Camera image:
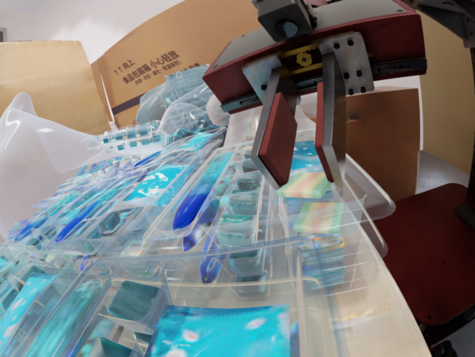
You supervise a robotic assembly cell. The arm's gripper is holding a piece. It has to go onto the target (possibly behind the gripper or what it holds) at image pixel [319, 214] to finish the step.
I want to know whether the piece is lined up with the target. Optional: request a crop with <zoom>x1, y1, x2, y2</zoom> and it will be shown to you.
<zoom>260, 150, 370, 260</zoom>
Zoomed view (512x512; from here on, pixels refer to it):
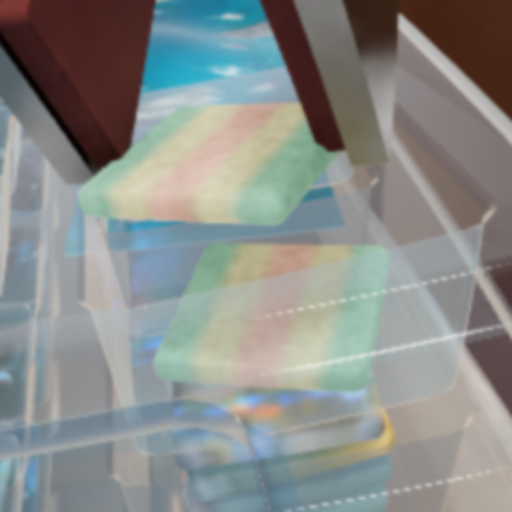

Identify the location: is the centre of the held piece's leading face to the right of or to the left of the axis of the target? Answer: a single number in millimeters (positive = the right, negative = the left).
-4

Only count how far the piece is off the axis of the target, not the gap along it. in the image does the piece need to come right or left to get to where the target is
right

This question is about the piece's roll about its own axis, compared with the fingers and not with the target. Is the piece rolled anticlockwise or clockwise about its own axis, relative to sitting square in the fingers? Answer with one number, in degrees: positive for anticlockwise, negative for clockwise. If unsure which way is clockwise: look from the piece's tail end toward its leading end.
-11

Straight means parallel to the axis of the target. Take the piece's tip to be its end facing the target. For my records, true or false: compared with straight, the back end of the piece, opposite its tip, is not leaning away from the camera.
False

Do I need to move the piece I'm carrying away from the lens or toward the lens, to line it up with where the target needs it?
I need to move it toward the lens.

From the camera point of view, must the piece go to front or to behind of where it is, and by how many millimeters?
To front, 1 mm

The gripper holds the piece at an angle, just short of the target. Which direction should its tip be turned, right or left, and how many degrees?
Left, 3 degrees

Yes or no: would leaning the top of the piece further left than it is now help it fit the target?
no

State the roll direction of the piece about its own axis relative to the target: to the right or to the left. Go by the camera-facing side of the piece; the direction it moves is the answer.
left
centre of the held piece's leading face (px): (226, 172)
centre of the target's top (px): (278, 299)
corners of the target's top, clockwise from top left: (205, 239), (391, 242), (367, 372), (148, 359)
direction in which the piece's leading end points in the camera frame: [0.28, 0.92, 0.26]
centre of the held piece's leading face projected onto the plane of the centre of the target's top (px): (241, 297)
